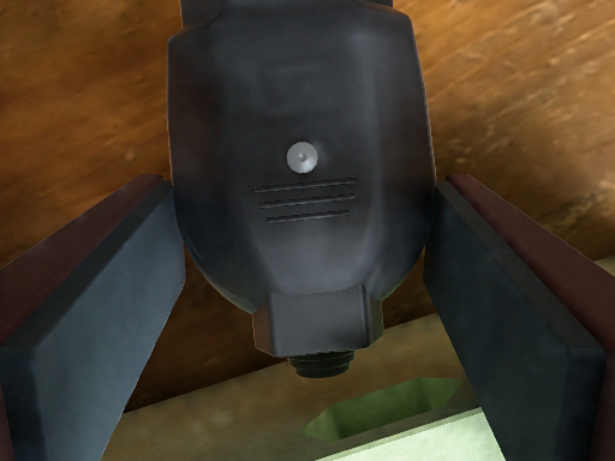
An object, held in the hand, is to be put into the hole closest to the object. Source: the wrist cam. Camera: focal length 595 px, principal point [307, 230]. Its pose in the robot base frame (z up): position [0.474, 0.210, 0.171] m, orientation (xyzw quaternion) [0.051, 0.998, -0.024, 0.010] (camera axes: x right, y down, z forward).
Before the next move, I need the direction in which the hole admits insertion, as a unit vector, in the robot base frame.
[-0.21, 0.98, 0.00]
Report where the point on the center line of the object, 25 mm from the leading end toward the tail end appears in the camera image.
[308, 227]
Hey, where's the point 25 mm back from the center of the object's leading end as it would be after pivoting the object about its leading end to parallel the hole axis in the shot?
[279, 234]
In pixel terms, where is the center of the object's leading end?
[322, 370]
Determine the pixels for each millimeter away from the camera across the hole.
1.7
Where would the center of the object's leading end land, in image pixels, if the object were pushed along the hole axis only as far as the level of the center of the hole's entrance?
[333, 403]
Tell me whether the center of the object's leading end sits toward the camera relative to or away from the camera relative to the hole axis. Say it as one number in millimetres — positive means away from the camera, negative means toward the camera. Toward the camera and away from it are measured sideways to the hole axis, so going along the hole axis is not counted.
11
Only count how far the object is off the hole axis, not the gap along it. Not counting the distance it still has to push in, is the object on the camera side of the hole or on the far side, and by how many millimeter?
On the far side, 11 mm.
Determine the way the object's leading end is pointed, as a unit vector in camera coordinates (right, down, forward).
[0.10, 0.99, 0.05]
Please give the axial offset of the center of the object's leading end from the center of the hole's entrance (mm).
6
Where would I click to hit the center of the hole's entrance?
[381, 406]
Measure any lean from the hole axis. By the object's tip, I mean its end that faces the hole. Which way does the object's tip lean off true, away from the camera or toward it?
Away
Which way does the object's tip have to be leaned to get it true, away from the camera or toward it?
Toward
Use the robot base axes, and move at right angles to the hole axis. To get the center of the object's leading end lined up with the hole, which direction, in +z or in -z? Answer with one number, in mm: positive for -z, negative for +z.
-11
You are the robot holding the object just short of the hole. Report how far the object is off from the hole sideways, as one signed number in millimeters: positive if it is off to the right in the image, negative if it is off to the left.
-7 mm
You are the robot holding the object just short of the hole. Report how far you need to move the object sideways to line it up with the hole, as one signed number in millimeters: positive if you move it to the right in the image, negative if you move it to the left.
+7 mm
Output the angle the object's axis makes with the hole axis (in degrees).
14
